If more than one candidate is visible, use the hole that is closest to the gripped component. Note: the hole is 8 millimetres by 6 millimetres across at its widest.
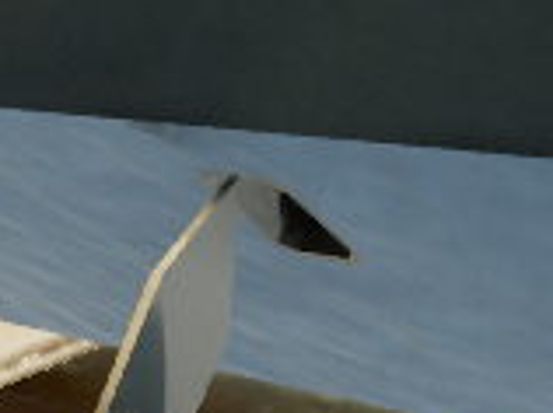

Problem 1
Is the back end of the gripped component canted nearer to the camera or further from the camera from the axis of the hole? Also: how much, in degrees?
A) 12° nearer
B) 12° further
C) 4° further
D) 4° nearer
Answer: A
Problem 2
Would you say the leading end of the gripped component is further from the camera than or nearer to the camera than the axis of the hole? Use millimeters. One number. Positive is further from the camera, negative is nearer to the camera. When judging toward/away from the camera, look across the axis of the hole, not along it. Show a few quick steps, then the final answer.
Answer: Leading end at (235, 177), hole at (282, 218)
Gap along the axis ≈ 0.9 mm
Pushed straight in, it lands at (242, 162)
Its miss has a component of 32.1 px nearer to the camera
Scale that way ≈ 5.75 px/mm
Offset = 32.1 / 5.75 = 5.6 mm
So: -5.6
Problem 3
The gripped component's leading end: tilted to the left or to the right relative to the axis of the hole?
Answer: Left
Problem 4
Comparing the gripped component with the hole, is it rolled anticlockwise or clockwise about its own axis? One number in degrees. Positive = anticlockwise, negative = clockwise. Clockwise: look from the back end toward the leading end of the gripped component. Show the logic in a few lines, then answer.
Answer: Across its leading end, its midline runs from (229, 171) to (241, 183)
Matched to the hole, that would run from (229, 171) to (241, 183)
So it's rolled about 0°
So: 0
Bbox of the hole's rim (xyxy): [203, 176, 361, 260]
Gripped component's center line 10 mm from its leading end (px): (173, 335)
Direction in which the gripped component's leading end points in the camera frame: [0.35, -0.80, 0.49]
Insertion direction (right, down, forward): [0.45, -0.84, 0.29]
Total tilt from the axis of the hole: 13°
